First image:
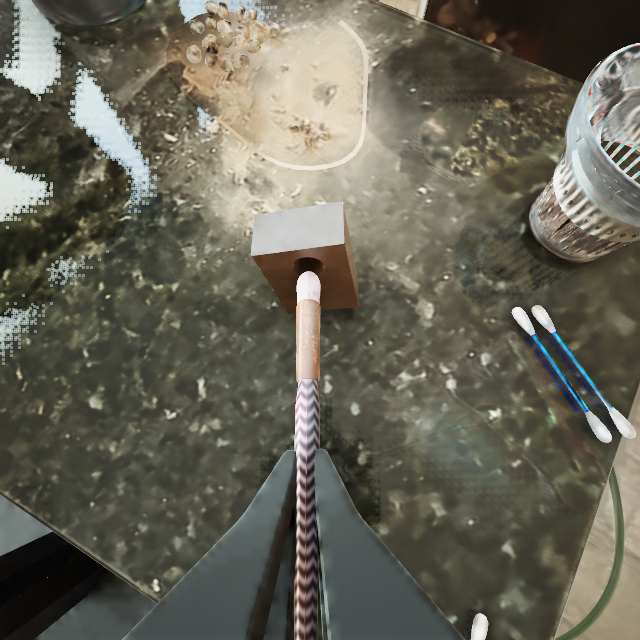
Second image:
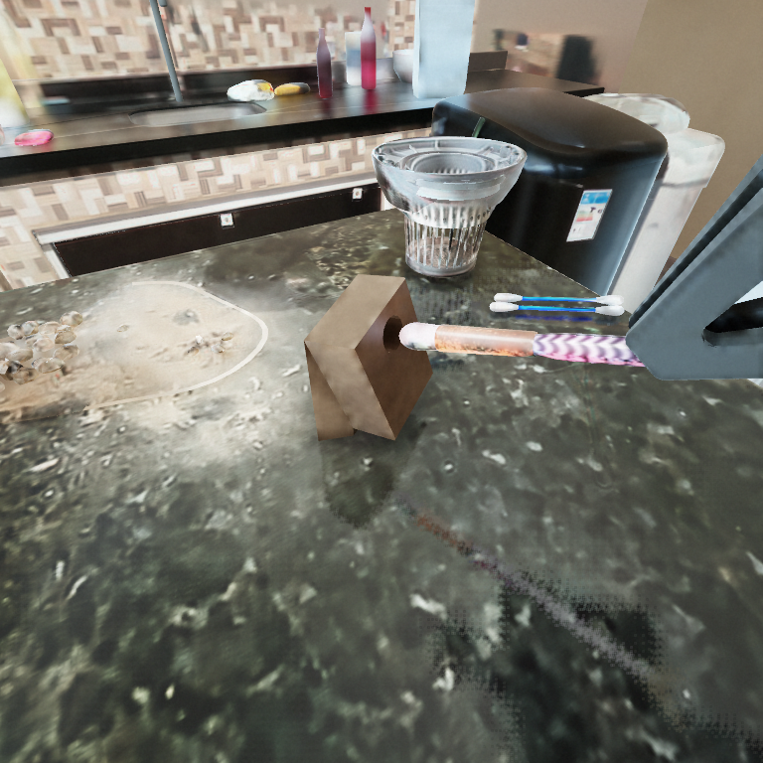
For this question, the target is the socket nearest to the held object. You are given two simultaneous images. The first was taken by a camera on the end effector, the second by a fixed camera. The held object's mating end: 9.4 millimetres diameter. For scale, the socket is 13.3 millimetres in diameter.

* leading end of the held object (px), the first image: (308, 273)
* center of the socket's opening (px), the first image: (308, 267)
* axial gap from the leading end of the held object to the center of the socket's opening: 2.9 mm
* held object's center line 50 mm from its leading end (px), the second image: (548, 345)
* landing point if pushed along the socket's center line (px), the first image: (308, 267)
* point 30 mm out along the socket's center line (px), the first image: (306, 333)
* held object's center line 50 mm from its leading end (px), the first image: (307, 391)
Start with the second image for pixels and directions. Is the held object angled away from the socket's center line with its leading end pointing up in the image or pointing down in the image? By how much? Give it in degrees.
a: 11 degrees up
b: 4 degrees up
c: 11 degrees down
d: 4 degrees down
d
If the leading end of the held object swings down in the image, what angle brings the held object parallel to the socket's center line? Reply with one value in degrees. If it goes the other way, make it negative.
-4
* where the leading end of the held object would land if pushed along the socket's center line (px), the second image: (393, 334)
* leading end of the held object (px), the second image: (400, 335)
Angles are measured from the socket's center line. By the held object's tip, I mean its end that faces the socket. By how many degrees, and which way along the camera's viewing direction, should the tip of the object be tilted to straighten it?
2° toward the camera
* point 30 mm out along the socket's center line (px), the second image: (473, 346)
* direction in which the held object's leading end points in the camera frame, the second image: [-0.83, -0.12, 0.55]
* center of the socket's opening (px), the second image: (393, 334)
